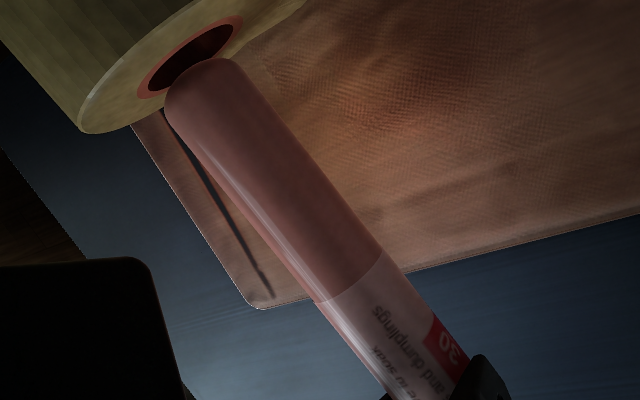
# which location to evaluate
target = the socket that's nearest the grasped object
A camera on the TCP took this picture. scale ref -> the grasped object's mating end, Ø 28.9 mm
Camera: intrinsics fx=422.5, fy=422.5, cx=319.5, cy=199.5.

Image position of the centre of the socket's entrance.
[191, 58]
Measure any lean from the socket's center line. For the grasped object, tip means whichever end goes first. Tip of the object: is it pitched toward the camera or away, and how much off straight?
Away, 5°
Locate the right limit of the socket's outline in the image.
[233, 27]
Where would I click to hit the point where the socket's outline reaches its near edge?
[183, 46]
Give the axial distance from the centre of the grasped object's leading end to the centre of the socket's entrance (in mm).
1.2 mm
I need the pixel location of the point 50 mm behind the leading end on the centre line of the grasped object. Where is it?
[287, 197]
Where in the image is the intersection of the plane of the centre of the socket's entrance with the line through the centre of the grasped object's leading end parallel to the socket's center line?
[186, 70]
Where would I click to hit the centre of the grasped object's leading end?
[188, 73]
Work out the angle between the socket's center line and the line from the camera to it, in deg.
77°
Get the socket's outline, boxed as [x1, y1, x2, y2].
[147, 24, 233, 91]
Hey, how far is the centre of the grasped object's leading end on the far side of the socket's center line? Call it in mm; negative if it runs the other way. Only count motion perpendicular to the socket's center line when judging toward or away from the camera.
7.6
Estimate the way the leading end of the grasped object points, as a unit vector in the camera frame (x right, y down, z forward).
[-0.61, -0.78, -0.11]
